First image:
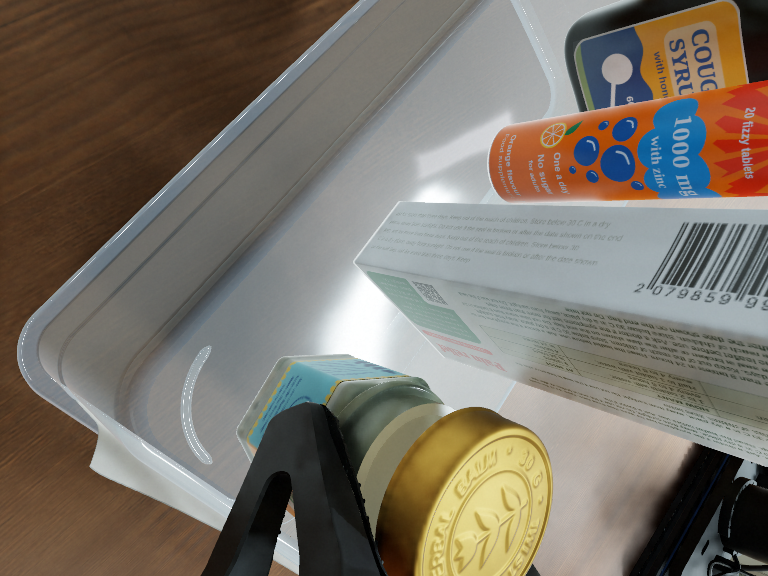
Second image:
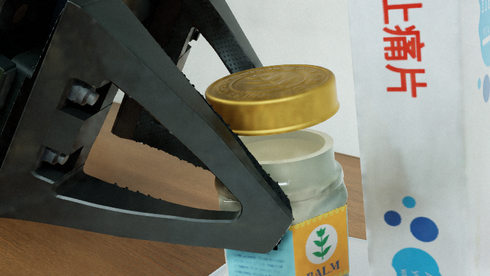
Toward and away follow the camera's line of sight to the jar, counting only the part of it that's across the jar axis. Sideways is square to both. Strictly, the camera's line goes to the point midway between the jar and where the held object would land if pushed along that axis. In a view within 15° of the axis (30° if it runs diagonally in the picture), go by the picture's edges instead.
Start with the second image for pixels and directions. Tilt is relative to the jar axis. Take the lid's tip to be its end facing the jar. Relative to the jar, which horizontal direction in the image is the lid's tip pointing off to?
Right
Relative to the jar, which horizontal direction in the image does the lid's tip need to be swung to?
Left
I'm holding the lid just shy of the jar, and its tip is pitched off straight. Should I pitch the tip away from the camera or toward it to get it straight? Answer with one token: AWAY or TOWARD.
TOWARD
